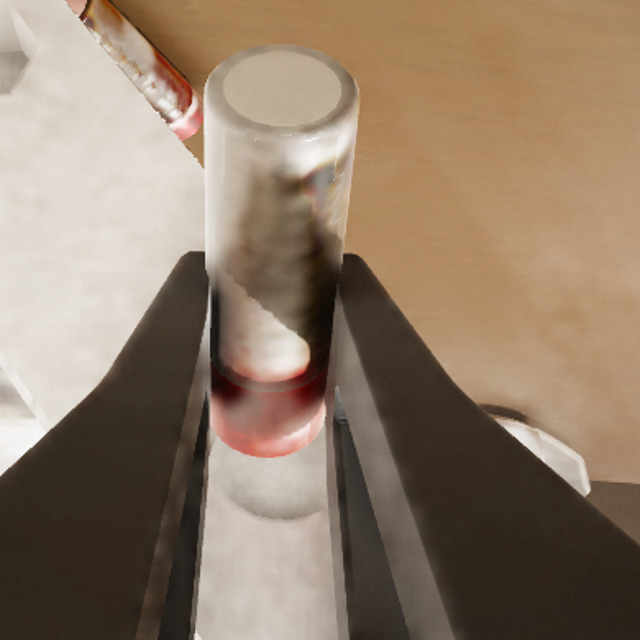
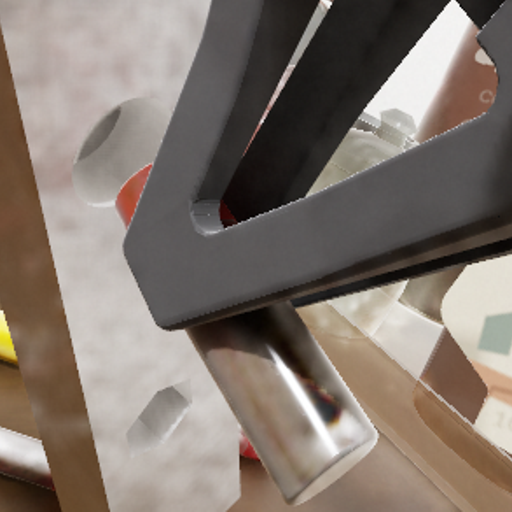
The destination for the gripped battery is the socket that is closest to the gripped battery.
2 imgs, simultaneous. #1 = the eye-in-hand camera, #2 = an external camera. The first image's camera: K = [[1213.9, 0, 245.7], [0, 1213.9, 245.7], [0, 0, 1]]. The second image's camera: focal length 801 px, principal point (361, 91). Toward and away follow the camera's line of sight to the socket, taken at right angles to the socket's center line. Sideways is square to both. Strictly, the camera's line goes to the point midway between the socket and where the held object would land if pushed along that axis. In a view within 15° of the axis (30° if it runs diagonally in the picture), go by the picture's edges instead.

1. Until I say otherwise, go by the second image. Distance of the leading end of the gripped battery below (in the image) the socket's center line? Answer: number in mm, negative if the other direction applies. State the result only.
1.0
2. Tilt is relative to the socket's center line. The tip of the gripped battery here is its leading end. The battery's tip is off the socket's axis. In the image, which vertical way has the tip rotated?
Up
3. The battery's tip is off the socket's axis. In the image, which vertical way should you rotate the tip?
Down
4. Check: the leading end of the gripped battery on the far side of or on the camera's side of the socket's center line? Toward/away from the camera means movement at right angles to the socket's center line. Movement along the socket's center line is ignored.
Far side
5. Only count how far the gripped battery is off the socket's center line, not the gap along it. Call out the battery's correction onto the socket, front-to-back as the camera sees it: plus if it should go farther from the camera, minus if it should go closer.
-2.3 mm
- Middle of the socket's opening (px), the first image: (280, 443)
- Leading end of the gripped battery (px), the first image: (265, 416)
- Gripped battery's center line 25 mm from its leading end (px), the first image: (272, 275)
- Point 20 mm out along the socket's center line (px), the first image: (283, 393)
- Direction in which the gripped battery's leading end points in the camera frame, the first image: [-0.02, 0.69, 0.72]
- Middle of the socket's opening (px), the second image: (125, 152)
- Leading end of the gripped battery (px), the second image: (153, 180)
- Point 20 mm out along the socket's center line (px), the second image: (214, 216)
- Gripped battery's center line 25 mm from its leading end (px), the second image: (234, 311)
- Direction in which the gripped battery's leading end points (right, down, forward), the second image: [-0.58, -0.68, 0.45]
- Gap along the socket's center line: 5.6 mm
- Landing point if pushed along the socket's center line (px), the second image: (129, 163)
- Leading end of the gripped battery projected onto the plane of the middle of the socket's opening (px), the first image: (265, 429)
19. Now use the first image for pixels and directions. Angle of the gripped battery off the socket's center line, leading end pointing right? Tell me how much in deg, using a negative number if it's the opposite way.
-1
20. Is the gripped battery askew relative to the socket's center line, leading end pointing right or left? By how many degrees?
1 degree left
